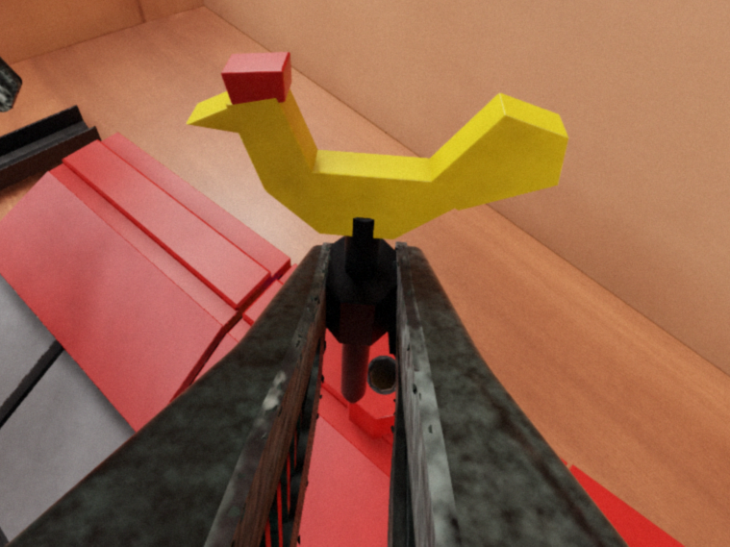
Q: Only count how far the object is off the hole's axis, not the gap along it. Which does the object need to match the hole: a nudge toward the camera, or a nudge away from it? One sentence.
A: It needs a nudge away from the camera.
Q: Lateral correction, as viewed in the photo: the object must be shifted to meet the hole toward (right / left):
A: Right
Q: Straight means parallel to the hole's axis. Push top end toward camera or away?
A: toward
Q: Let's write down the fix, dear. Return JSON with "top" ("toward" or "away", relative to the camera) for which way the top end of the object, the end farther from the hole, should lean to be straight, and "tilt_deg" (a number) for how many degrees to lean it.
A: {"top": "toward", "tilt_deg": 2}
